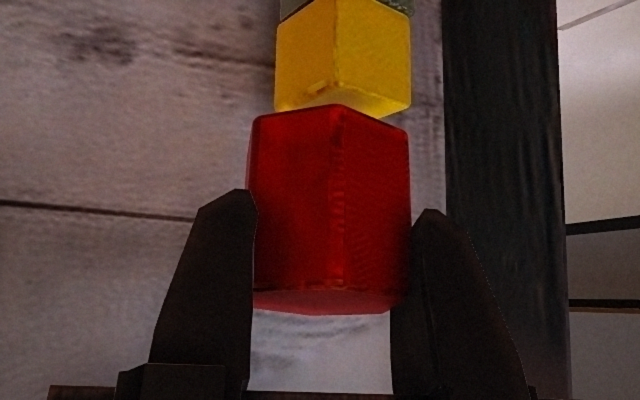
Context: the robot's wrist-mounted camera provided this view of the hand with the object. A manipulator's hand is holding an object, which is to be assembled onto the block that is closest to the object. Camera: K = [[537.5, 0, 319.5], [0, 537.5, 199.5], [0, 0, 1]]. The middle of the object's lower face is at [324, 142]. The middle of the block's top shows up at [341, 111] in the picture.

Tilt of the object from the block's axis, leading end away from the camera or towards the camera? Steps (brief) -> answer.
If it were straight, the object would be seen about 73° from end-on
It's seen about 64° from end-on
Its rear end leans 73 - 64 = 9° towards the camera, so its leading end points away from the camera
Answer: Away
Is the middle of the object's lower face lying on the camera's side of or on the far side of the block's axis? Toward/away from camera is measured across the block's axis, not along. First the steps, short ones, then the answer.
Leading end at [324, 142], block at [341, 111]
Gap along the axis ≈ 15.0 mm
Pushed straight on, it lands at [325, 87]
Its miss has a component of 24.0 px towards the camera
Scale that way ≈ 1.33 px/mm
Offset = 24.0 / 1.33 = 18.0 mm
Answer: Camera's side
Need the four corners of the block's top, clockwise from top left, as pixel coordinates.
[273, 113], [334, 84], [411, 109], [345, 132]
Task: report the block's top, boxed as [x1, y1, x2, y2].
[273, 84, 411, 132]
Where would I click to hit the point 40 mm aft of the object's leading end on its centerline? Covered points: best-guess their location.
[321, 300]
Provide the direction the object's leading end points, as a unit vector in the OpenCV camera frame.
[0.02, -0.94, 0.34]
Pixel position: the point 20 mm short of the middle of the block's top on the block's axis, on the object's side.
[340, 178]
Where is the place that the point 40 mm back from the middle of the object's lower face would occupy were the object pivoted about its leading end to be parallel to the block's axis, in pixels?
[322, 303]
